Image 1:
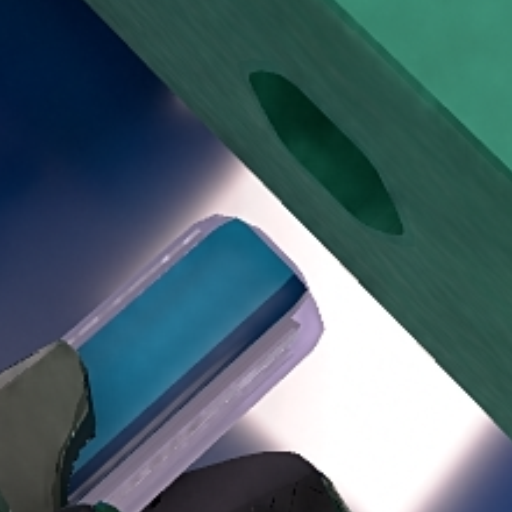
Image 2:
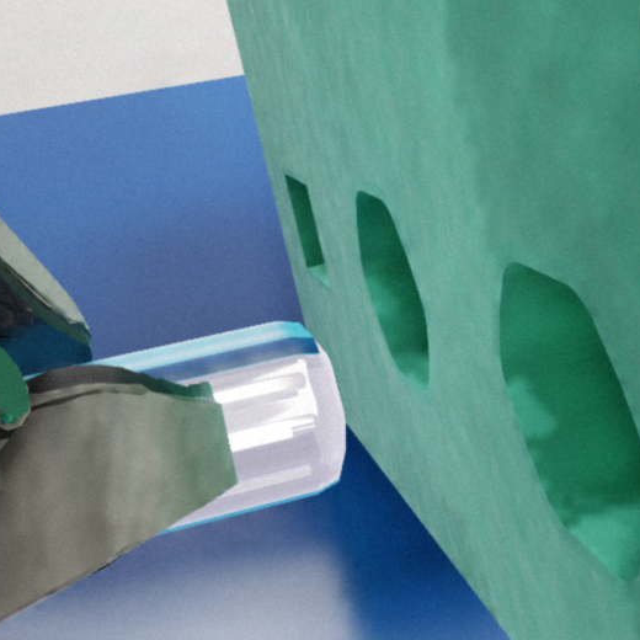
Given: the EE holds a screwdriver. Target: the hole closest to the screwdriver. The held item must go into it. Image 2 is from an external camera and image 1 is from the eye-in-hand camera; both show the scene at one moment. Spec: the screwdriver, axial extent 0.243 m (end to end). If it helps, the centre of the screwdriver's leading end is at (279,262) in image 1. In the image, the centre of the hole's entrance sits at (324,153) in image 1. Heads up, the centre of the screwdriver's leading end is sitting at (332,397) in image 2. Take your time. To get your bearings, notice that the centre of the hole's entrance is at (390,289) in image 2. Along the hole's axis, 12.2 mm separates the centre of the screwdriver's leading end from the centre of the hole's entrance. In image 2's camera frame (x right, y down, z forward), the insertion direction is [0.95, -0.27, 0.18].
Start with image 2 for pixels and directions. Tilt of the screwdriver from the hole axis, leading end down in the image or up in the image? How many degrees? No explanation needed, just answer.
Down, 4°
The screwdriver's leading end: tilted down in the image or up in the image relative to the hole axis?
Down
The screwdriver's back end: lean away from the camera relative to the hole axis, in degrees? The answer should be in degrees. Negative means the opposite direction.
-2
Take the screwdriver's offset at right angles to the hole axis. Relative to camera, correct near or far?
Far
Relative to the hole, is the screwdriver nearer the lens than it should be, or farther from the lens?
Nearer
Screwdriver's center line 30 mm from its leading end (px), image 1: (108,415)
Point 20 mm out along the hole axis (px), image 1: (208,256)
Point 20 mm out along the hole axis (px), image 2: (250,330)
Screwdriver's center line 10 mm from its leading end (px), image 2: (259,414)
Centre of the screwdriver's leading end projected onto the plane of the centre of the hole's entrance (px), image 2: (417,371)
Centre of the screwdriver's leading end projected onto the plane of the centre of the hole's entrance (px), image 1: (346,202)
